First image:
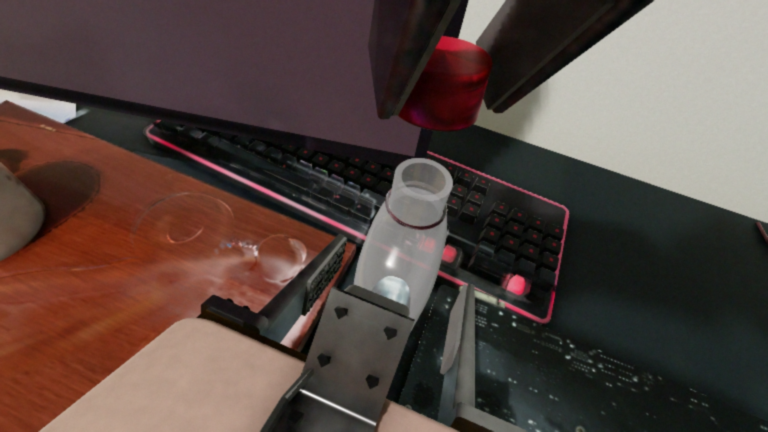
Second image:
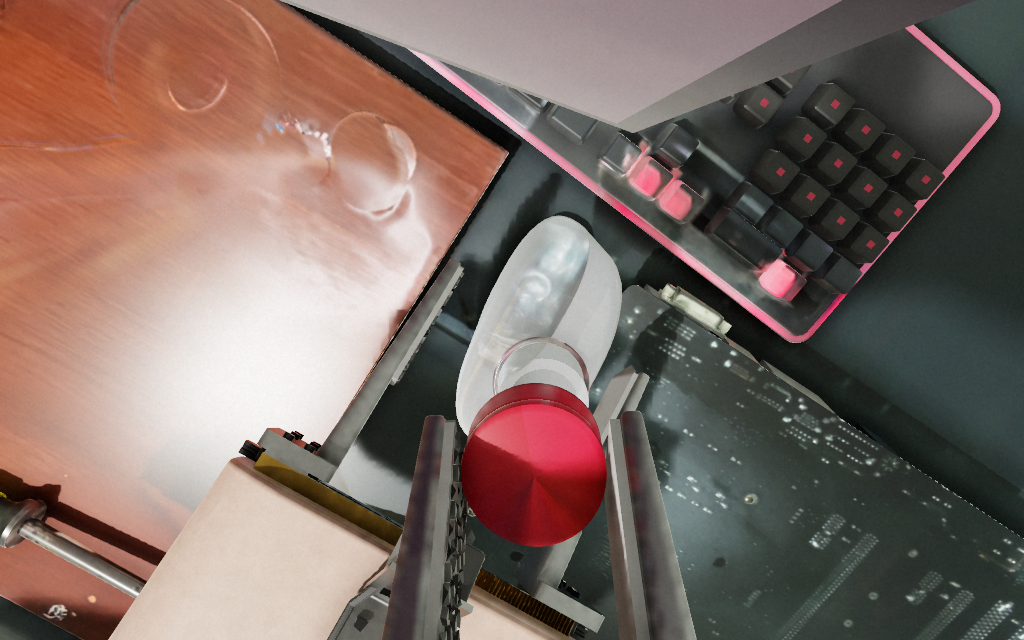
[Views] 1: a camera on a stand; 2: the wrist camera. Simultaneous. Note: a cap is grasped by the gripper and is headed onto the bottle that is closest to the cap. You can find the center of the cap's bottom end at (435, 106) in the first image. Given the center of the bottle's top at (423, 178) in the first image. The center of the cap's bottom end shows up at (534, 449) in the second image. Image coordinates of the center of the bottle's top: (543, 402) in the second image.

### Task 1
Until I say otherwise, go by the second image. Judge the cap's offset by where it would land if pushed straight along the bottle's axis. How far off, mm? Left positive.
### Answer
3.0 mm
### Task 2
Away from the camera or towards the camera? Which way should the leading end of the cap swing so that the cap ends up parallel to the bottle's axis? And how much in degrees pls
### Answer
Towards, 5°
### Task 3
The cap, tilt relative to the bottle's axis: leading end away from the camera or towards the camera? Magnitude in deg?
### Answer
Away, 5°
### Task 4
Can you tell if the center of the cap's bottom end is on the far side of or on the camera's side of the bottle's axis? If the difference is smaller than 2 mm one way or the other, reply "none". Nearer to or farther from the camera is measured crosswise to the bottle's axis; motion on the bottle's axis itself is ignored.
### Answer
none
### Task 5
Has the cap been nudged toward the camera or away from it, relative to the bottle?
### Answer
Toward it
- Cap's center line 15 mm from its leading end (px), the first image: (443, 62)
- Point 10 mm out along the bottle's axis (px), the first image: (428, 160)
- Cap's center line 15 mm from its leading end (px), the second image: (534, 472)
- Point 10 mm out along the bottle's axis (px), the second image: (544, 415)
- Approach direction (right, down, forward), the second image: [0.01, -0.21, 0.98]
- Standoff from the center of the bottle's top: 34.8 mm
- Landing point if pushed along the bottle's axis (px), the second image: (531, 400)
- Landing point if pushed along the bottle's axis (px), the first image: (416, 177)
